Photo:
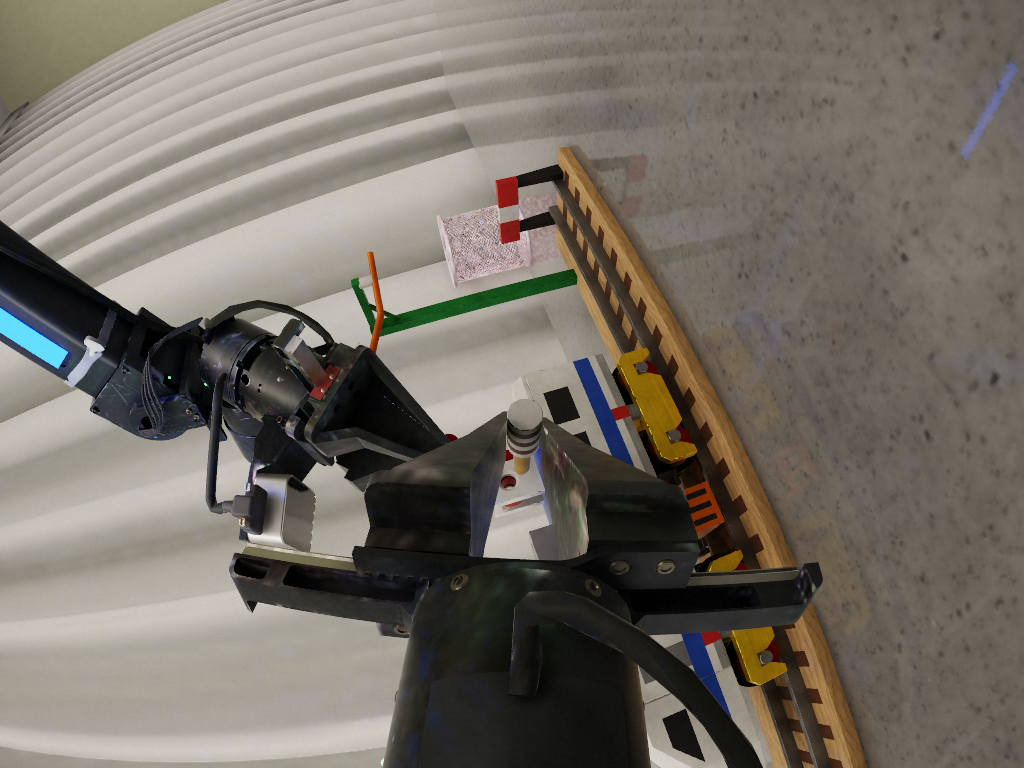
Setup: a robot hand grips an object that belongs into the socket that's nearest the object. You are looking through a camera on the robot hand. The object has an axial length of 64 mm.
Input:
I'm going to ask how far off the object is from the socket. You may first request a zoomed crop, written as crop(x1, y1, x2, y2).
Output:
crop(480, 410, 580, 510)
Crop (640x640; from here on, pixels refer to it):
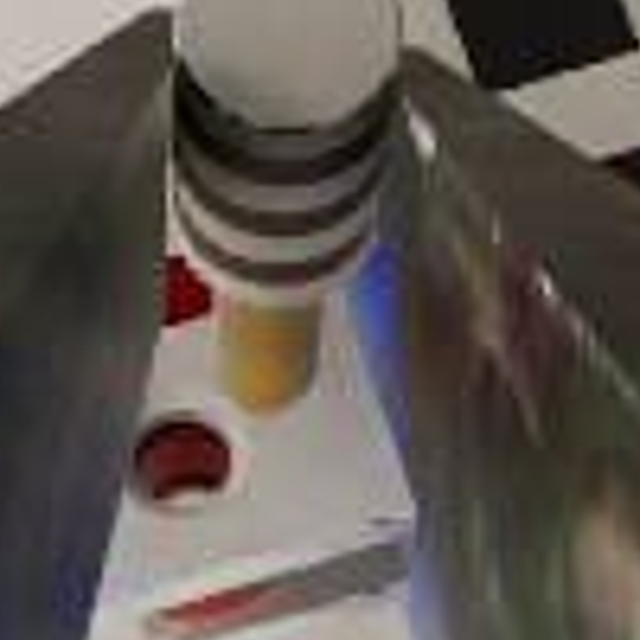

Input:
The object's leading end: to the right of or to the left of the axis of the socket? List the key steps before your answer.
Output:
Leading end at (262, 398), socket at (180, 452)
Gap along the axis ≈ 18.9 mm
Pushed straight in, it lands at (262, 474)
Its miss has a component of 81.7 px right
Scale that way ≈ 12.05 px/mm
Offset = 81.7 / 12.05 = 6.8 mm
So: Right

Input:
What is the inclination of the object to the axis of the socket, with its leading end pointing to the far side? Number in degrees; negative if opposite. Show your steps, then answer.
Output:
If it were straight, the object would be seen about 20° from end-on
It's seen about 21° from end-on
Its back end leans 21 - 20 = 1° to the far side, so its leading end points to the near side
So: -1

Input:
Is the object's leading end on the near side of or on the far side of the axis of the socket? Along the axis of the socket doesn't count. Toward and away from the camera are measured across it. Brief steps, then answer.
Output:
Leading end at (262, 398), socket at (180, 452)
Gap along the axis ≈ 18.9 mm
Pushed straight in, it lands at (262, 474)
Its miss has a component of 25.6 px to the near side
Scale that way ≈ 11.35 px/mm
Offset = 25.6 / 11.35 = 2.3 mm
So: Near side
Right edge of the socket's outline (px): (241, 450)
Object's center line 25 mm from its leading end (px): (271, 274)
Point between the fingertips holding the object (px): (290, 85)
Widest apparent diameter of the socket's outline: 122 px
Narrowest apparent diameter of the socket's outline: 112 px
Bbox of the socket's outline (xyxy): [119, 396, 241, 509]
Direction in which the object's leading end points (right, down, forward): [-0.01, 0.51, 0.86]
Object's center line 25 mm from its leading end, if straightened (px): (262, 279)
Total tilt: 2 degrees
